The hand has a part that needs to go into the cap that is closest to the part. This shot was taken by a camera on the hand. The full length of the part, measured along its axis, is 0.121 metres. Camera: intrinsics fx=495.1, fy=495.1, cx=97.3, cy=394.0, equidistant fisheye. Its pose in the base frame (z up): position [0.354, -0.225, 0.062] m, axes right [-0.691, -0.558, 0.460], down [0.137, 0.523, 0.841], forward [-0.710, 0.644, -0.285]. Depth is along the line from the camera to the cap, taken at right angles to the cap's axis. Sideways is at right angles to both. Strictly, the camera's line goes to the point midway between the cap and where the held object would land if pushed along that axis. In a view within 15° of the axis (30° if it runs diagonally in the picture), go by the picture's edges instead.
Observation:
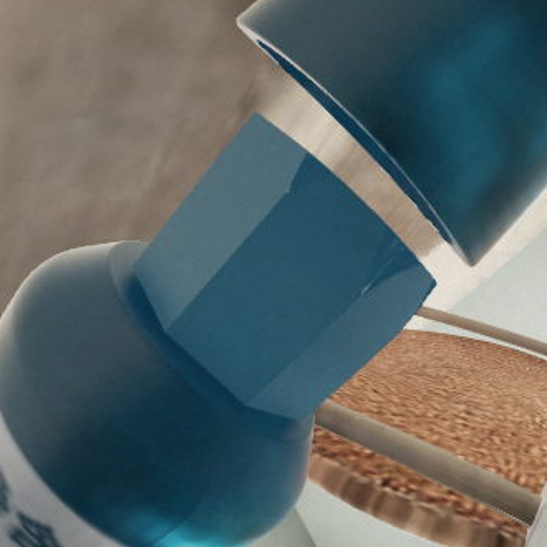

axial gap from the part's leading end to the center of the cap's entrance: 4.6 mm

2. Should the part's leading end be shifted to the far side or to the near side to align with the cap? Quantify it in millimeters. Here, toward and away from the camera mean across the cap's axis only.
Hard to tell from this view: probably between 9.0 mm to the near side and 4.0 mm to the far side. I'd look again from closer, or from another side.

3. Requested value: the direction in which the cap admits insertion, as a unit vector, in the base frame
[0.00, -1.00, 0.00]
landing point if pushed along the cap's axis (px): x=382, y=162
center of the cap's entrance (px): x=360, y=137
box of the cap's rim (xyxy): [255, 39, 454, 246]
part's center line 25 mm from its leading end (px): x=192, y=361

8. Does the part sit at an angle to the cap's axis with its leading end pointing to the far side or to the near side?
far side
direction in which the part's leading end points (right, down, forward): [0.54, -0.62, -0.57]
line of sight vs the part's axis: 88 degrees

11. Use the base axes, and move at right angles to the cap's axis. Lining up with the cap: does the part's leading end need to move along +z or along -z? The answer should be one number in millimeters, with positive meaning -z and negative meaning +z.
2.5

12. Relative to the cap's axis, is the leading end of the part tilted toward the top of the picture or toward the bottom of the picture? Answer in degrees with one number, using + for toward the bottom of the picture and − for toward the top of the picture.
-5
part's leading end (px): x=349, y=193

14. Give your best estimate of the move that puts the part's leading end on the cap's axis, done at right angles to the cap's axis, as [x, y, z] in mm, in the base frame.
[2.2, 0.0, -2.5]
